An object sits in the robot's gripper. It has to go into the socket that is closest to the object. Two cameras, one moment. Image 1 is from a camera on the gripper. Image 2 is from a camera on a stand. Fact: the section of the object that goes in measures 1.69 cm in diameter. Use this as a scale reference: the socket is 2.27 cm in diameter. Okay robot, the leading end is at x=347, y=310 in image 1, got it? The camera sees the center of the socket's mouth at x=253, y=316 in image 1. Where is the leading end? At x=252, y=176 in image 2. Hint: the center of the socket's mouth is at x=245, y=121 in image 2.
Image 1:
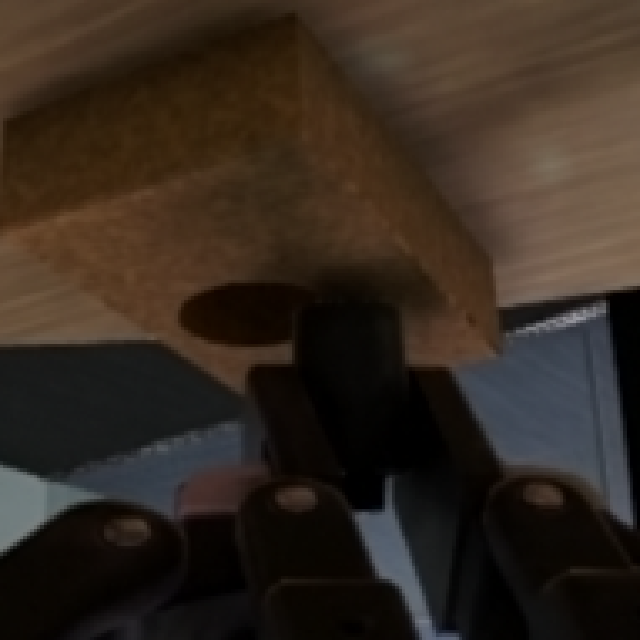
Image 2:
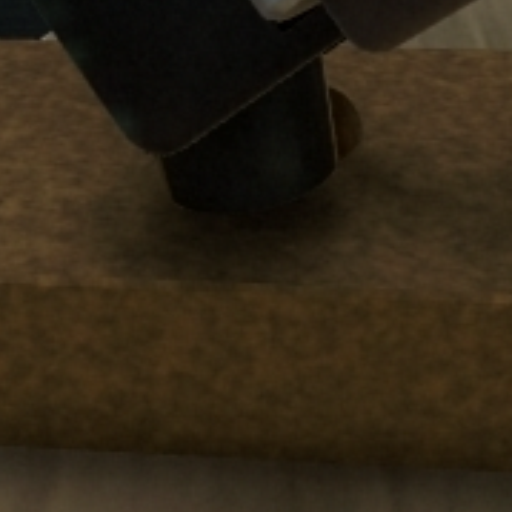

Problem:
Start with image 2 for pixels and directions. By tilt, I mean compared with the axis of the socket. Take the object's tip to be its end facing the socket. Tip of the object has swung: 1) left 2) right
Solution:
2
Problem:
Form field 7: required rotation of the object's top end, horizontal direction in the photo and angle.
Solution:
Right, 12°
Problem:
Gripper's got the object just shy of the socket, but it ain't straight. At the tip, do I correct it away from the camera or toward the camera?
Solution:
Away
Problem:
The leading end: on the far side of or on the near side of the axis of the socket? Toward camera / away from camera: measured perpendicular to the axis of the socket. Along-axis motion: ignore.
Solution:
near side
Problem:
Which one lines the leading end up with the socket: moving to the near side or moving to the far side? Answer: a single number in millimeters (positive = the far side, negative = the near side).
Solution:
15.4
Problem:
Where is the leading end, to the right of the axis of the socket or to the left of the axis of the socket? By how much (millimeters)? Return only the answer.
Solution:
right, 0.7 mm
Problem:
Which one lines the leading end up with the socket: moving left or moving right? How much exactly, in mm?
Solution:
left, 0.7 mm
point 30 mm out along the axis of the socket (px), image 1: x=258, y=511
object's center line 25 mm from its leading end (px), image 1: x=350, y=487
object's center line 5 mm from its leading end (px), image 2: x=240, y=124
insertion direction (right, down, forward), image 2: [0.04, 0.92, 0.40]
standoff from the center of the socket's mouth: 3.1 mm
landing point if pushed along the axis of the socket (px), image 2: x=251, y=206
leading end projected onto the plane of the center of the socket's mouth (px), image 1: x=345, y=290
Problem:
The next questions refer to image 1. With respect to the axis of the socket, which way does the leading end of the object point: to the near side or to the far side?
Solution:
near side
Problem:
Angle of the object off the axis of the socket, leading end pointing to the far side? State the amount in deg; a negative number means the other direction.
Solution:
-14
